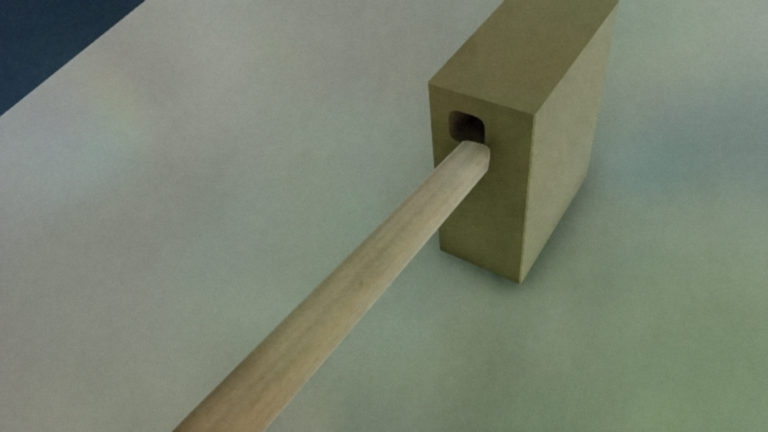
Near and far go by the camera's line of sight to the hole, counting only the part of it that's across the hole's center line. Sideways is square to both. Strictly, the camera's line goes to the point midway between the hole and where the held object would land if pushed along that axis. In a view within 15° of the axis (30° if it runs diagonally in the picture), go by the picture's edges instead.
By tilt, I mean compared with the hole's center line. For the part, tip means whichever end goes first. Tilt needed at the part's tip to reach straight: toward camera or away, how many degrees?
Toward, 17°

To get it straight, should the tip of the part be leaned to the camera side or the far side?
Lean it 17° to the camera side.

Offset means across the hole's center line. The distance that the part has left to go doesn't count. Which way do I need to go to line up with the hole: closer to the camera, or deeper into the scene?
Closer to the camera.

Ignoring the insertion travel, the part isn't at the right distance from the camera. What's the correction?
Bring it closer to the camera.

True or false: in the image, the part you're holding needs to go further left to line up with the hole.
True
